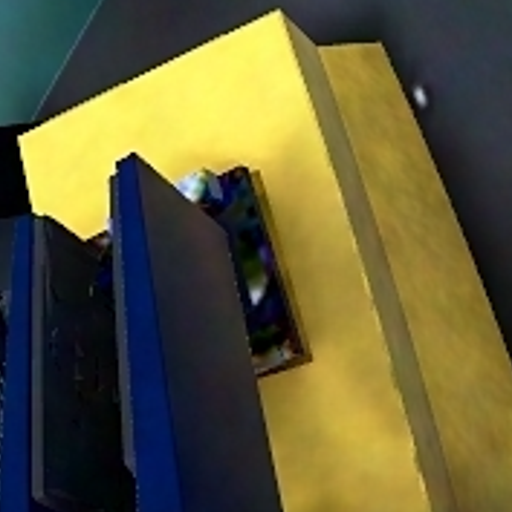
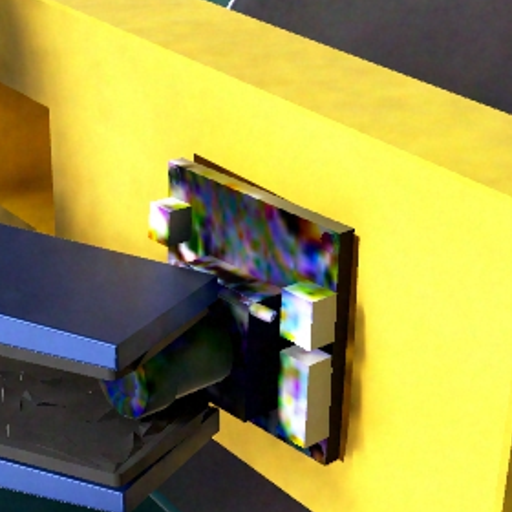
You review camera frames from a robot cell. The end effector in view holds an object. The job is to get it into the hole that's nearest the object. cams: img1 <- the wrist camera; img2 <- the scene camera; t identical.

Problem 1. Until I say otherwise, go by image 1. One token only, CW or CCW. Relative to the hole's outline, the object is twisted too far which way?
CCW
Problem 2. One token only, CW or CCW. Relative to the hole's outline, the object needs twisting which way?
CW
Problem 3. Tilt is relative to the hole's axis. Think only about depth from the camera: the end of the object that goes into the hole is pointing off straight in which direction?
Toward the camera
